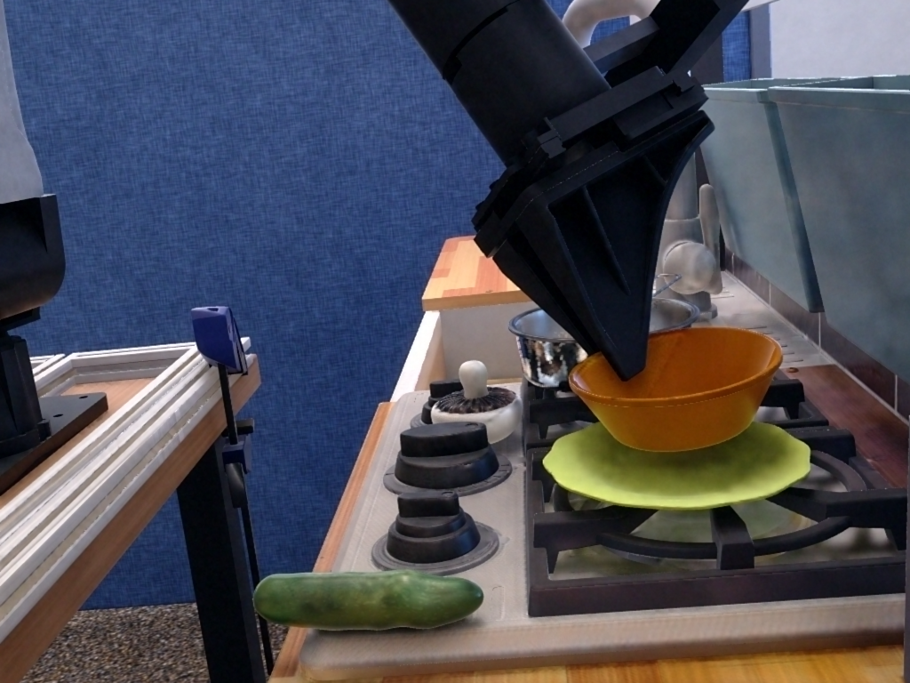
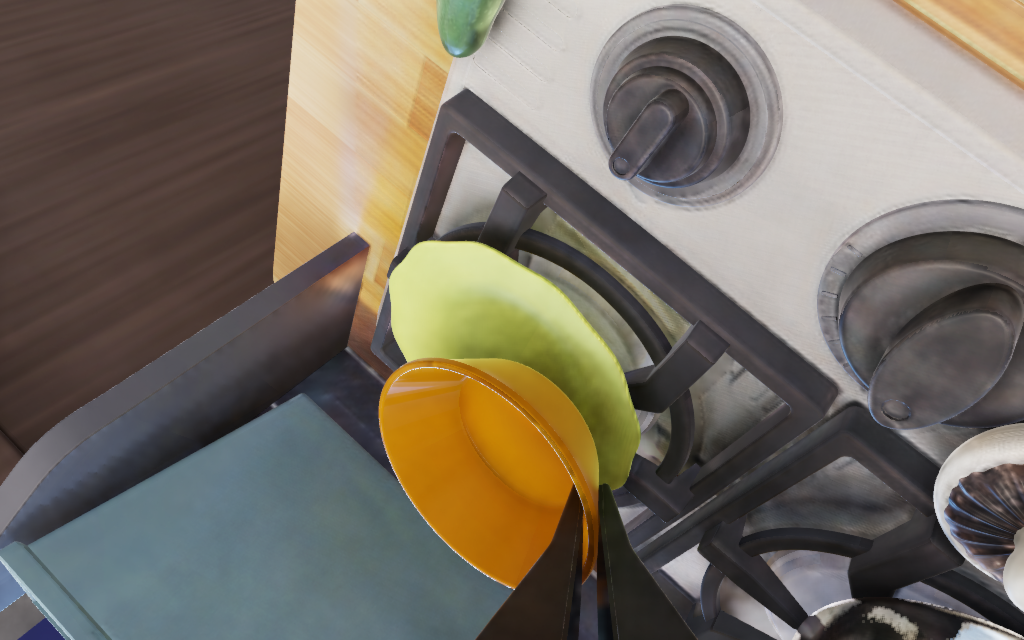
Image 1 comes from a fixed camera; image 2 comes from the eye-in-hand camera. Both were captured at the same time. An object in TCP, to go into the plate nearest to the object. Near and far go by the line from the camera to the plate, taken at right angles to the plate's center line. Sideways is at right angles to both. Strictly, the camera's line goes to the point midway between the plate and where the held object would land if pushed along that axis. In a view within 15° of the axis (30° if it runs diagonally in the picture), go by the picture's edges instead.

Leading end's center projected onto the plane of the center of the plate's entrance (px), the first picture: (683, 441)
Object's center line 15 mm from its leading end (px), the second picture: (499, 459)
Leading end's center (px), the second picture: (528, 431)

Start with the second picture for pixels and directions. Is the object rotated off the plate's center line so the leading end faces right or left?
Right
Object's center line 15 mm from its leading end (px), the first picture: (677, 389)
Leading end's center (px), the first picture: (682, 425)
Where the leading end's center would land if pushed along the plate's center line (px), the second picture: (539, 419)
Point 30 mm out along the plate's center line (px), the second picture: (438, 438)
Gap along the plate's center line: 0.63 cm

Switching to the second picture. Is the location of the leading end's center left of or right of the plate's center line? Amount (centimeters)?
1.82 cm right
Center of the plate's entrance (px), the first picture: (686, 457)

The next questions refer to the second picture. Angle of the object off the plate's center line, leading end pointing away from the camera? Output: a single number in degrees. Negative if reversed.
4
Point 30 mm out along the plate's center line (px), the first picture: (681, 380)
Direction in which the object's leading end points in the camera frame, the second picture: [0.59, -0.45, 0.67]
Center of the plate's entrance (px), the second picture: (498, 380)
